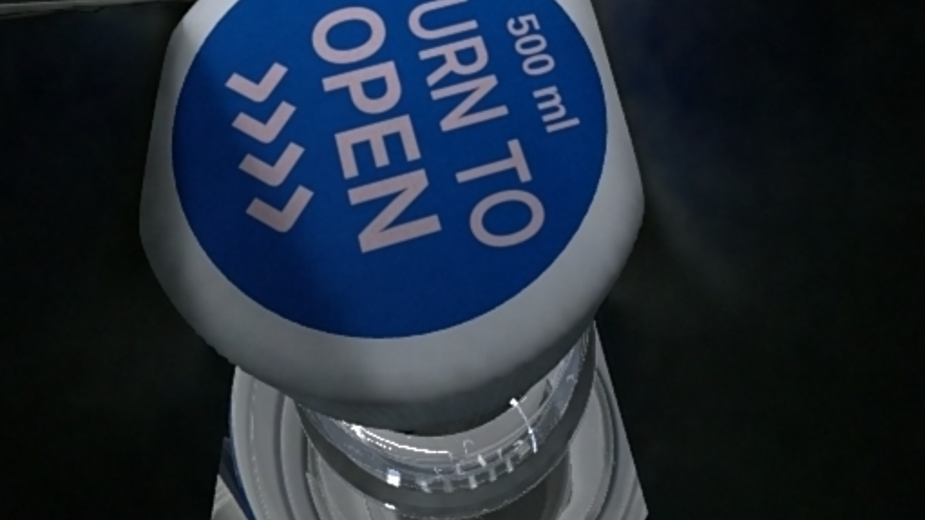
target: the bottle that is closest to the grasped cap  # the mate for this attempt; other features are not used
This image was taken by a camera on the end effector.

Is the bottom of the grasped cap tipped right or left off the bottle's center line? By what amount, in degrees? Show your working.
Bottom at (410, 200)
10 mm back along its center line: (399, 152)
If it were straight, that would be at (398, 145)
The difference has a component of 0.3 px right
At about 15.69 px/mm, that's 0.3 / 15.69 = 0.0 mm
Its tail end leans asin(0.0 / 10) = 0° that way
So: 0°
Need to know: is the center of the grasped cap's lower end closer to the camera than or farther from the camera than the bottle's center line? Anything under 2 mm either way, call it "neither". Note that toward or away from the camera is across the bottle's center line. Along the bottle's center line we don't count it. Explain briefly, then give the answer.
Bottom at (410, 200), bottle at (432, 293)
Gap along the axis ≈ 10.2 mm
Pushed straight on, it lands at (419, 242)
Its miss has a component of 52.6 px farther from the camera
Scale that way ≈ 11.65 px/mm
Offset = 52.6 / 11.65 = 4.5 mm
So: Farther
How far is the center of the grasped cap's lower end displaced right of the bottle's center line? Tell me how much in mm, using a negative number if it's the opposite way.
-0.1
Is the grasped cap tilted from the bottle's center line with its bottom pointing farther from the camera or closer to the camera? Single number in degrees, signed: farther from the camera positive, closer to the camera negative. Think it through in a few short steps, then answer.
Bottom at (410, 200)
10 mm back along its center line: (399, 152)
If it were straight, that would be at (398, 145)
The difference has a component of 6.6 px closer to the camera
At about 14.26 px/mm, that's 6.6 / 14.26 = 0.5 mm
Its tail end leans asin(0.5 / 10) = 3° that way, so its bottom points farther from the camera
So: 3
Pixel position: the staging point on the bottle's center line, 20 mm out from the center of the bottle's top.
(414, 212)
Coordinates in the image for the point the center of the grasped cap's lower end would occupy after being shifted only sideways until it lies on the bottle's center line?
(424, 258)
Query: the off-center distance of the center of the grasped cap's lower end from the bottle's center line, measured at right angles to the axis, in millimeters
4.5 mm
